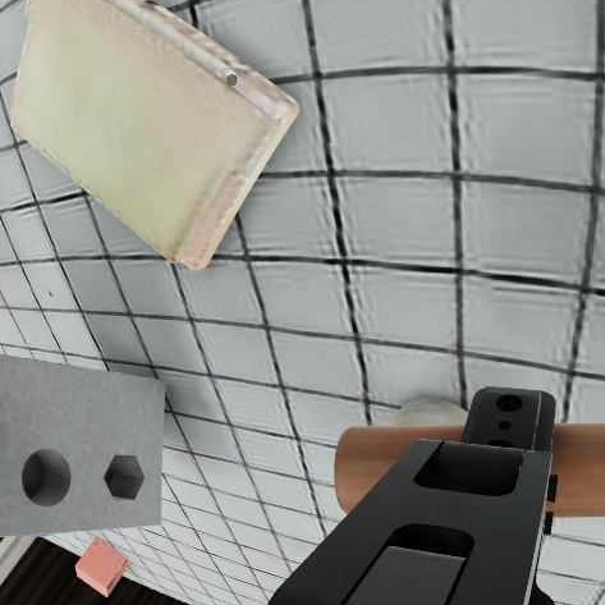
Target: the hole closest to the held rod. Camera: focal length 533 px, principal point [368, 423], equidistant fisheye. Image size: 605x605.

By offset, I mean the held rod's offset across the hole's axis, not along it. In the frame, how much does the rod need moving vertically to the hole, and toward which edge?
12.5 mm, toward the bottom edge
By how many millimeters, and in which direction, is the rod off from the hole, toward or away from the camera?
2.0 mm away from the camera
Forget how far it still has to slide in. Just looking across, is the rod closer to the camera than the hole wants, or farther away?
farther away
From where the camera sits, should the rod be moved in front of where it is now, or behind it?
in front
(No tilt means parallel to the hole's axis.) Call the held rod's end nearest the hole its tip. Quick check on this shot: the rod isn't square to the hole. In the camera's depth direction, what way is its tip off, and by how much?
Toward the camera, 14.7°
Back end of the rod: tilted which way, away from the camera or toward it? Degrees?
Away from the camera, 14.7°
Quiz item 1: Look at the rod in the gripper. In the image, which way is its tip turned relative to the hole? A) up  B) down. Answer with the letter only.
B
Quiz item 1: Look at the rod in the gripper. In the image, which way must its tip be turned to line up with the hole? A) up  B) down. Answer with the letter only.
A
